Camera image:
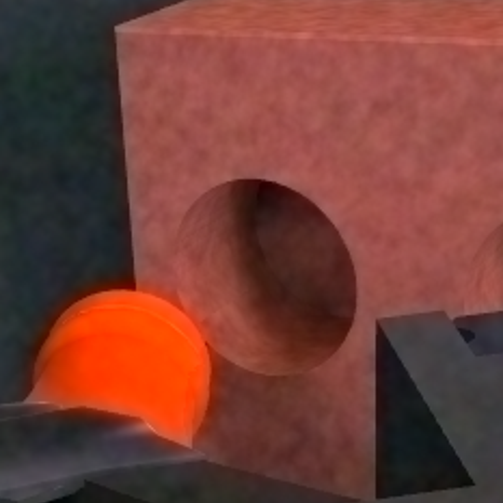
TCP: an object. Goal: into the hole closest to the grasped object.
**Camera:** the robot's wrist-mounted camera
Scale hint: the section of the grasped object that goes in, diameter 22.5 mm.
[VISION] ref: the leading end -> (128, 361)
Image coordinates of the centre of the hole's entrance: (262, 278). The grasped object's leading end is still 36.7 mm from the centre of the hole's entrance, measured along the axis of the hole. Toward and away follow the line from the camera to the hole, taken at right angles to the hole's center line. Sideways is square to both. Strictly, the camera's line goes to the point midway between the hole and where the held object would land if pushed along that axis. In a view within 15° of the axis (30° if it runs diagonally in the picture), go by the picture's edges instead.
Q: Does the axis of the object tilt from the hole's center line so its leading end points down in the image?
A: no
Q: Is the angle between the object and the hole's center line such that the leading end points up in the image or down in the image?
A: up
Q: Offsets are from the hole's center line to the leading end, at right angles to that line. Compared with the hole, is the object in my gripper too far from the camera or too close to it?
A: It's too close to the camera.
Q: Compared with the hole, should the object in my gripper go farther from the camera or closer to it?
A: It should go farther from the camera.
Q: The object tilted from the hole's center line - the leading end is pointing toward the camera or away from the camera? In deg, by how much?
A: away, 14°
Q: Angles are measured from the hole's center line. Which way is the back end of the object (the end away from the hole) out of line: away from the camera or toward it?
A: Toward it
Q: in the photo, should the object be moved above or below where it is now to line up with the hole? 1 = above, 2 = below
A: 2
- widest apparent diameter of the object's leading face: 167 px
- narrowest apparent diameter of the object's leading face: 143 px
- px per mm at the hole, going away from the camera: 6.1
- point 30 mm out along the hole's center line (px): (150, 353)
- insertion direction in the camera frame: [0.52, -0.32, 0.80]
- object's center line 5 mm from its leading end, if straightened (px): (106, 376)
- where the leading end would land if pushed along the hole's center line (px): (268, 269)
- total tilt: 23°
